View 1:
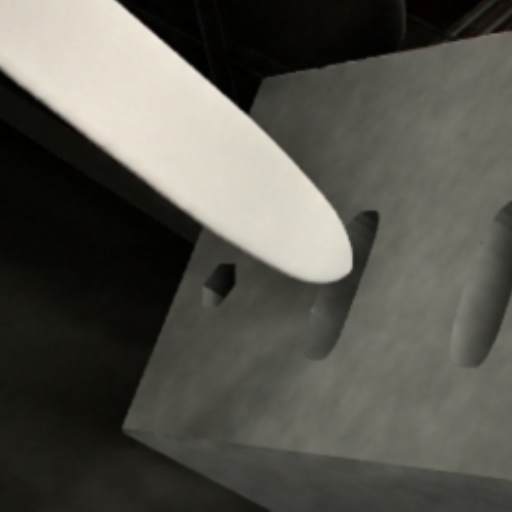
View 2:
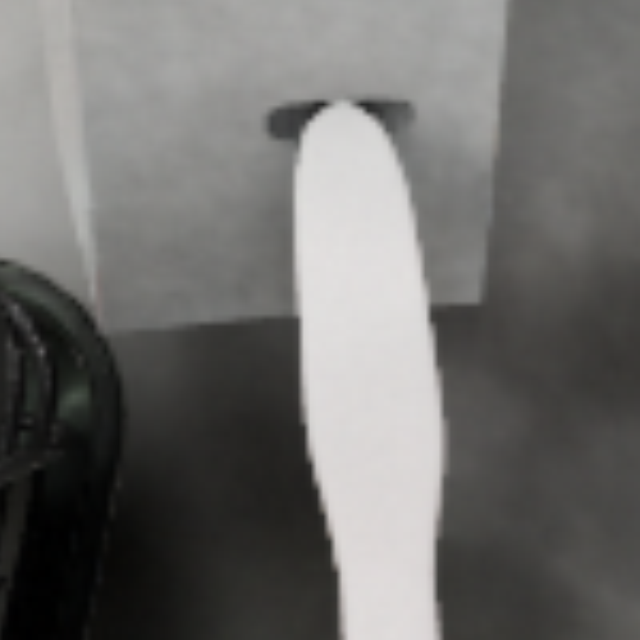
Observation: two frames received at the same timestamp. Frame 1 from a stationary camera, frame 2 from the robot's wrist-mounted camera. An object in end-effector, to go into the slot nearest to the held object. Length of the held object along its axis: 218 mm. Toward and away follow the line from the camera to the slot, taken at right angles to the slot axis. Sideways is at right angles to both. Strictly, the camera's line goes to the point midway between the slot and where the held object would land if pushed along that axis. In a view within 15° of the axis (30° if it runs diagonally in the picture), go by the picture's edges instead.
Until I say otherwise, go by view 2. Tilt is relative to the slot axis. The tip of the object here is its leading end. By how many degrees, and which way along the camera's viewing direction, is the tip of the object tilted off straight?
3° toward the camera
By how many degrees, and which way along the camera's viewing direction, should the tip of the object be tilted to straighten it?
3° away from the camera
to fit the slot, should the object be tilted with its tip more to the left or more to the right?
left
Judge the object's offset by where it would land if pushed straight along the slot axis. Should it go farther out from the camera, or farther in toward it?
Farther out from the camera, 3.9 mm.
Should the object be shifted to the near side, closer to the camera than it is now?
No
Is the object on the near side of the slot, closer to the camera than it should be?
Yes
